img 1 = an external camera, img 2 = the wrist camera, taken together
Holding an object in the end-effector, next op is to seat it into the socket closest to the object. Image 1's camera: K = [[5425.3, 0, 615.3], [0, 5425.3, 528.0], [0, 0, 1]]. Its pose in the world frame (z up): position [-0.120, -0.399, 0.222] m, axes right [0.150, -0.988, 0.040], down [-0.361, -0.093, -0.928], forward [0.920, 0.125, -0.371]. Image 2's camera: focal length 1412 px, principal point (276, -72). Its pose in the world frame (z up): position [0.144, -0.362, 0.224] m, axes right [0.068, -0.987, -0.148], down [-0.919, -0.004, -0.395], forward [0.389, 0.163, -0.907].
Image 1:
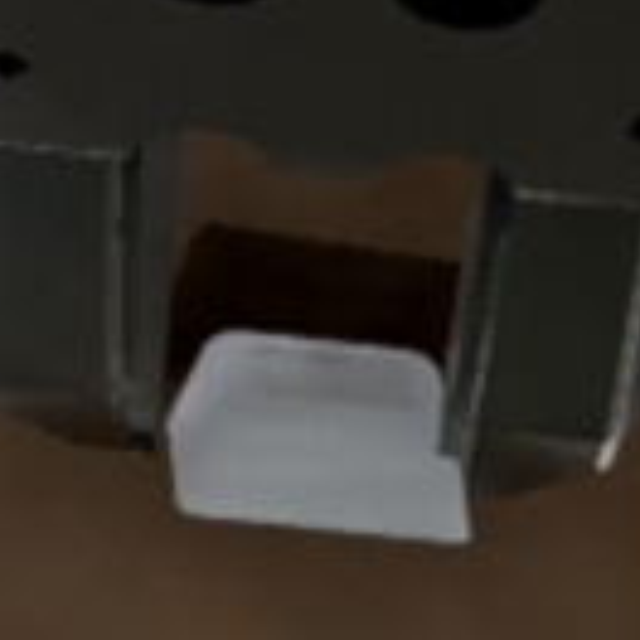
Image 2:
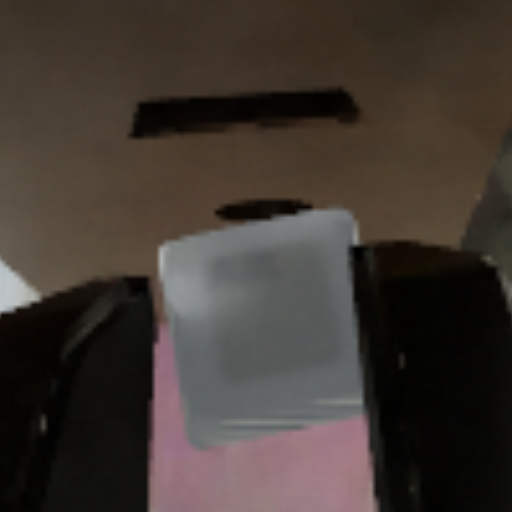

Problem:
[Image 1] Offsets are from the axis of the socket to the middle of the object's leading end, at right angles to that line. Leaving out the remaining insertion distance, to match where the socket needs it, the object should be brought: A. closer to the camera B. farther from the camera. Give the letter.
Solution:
A
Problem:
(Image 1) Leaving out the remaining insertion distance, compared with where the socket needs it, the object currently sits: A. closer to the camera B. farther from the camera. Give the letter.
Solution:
B
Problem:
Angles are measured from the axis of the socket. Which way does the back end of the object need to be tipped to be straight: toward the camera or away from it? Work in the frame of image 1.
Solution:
The back end needs to be tipped away from the camera.
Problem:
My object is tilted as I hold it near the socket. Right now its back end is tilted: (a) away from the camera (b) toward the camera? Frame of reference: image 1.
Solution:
b
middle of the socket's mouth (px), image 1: (323, 325)
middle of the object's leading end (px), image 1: (313, 384)
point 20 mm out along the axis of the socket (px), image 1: (295, 446)
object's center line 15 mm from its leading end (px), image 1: (331, 471)
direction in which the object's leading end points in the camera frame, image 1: [-0.12, -0.34, 0.93]
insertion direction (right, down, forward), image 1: [0.03, -0.37, 0.93]
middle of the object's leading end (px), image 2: (252, 216)
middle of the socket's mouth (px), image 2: (245, 113)
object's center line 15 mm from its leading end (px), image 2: (288, 408)
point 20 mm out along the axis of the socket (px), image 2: (257, 367)
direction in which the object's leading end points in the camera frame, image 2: [-0.19, -0.87, 0.45]
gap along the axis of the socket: 8.3 mm
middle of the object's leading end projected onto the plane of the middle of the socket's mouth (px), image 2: (247, 115)
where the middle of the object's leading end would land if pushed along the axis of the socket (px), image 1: (324, 336)
